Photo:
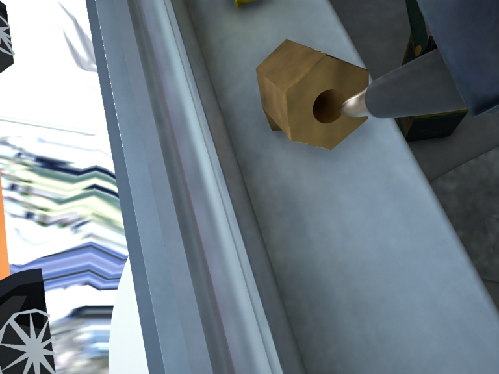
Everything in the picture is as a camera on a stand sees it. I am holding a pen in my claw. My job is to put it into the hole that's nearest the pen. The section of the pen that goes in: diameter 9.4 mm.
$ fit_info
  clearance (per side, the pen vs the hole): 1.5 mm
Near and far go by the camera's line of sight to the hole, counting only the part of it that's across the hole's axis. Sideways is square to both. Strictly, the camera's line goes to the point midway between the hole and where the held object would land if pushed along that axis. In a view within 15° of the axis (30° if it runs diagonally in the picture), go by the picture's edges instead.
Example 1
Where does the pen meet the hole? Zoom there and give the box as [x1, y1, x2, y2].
[300, 60, 440, 200]
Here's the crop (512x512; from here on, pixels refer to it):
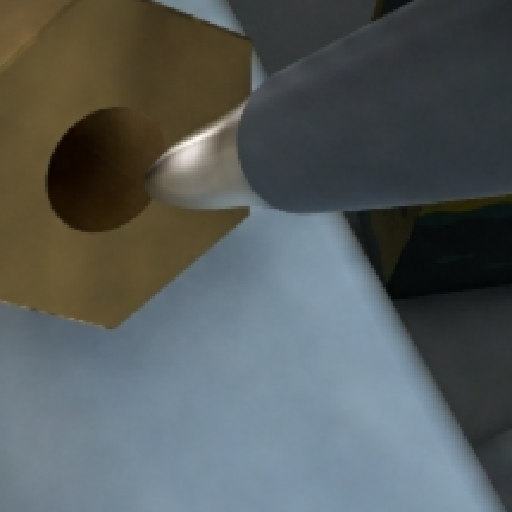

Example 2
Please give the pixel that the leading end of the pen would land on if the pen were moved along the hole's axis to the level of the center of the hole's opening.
(111, 149)

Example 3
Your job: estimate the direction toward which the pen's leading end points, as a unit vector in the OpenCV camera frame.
[-0.13, -0.11, 0.99]

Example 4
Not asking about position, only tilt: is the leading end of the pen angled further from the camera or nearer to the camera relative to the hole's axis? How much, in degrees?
Further, 17.8 deg

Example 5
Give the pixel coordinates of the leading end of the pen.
(162, 182)

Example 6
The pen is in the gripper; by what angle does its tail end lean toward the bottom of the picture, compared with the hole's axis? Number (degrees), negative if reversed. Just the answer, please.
-18.0

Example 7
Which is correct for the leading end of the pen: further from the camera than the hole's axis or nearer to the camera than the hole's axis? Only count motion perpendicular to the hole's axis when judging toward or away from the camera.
Nearer

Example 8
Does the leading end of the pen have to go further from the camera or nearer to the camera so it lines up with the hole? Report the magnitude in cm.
Further, 0.09 cm

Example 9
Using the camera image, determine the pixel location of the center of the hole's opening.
(106, 171)

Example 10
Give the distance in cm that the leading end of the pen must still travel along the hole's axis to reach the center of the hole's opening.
1.03 cm

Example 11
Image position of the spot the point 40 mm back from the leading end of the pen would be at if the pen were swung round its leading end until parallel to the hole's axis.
(473, 385)

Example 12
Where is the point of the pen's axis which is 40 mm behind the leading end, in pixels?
(465, 93)
